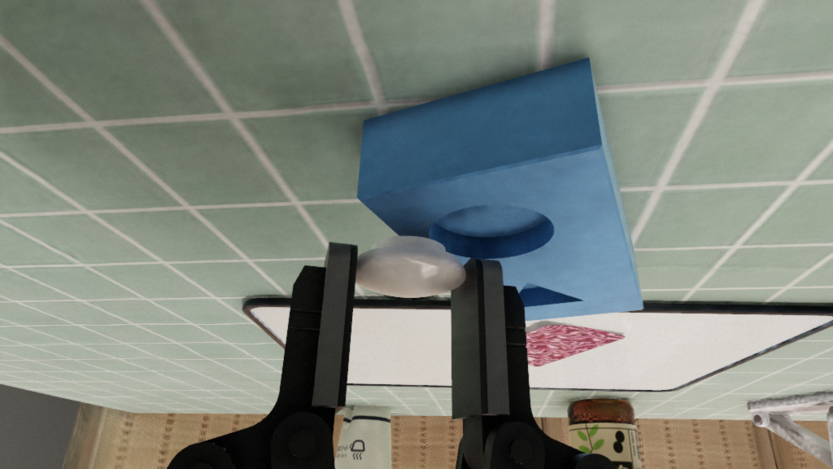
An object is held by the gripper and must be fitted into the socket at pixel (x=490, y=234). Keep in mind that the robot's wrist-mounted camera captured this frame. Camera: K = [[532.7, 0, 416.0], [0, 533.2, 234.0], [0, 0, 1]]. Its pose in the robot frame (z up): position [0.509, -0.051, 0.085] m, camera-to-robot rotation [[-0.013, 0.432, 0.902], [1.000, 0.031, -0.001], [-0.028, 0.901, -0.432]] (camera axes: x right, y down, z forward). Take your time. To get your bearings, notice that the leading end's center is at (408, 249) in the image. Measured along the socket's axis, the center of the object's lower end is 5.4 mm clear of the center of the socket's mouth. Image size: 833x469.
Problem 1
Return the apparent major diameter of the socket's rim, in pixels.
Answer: 125 px

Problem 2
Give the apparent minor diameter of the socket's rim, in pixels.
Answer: 54 px

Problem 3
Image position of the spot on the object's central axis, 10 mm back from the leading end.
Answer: (407, 286)

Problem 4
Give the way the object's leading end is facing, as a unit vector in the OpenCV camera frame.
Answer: [0.02, -0.92, 0.38]

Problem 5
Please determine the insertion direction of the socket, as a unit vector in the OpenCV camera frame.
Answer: [0.03, -0.90, 0.43]

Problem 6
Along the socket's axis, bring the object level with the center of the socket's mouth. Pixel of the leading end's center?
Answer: (409, 231)

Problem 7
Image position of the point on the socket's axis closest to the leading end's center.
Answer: (491, 253)

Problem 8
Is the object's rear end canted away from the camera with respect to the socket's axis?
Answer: yes

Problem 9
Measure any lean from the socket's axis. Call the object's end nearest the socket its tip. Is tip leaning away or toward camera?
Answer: toward

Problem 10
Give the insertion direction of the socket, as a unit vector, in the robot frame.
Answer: [0.00, 0.00, -1.00]

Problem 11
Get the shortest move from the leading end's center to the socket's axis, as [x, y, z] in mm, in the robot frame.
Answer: [0.5, 21.7, 0.0]

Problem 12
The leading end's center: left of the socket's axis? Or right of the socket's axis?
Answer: left

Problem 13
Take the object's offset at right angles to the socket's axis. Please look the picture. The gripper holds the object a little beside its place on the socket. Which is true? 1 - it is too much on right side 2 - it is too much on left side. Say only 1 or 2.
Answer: 2

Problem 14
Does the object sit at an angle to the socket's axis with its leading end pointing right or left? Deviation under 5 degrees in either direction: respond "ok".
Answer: ok

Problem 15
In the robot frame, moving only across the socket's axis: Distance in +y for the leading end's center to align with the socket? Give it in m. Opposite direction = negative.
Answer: 0.0217

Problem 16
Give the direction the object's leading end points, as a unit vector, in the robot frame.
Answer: [-0.06, 0.00, -1.00]

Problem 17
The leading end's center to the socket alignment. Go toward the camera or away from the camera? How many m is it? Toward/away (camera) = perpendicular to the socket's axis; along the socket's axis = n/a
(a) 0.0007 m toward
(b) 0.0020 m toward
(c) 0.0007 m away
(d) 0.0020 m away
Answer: d

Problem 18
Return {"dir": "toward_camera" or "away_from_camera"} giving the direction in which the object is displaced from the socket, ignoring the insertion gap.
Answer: {"dir": "toward_camera"}
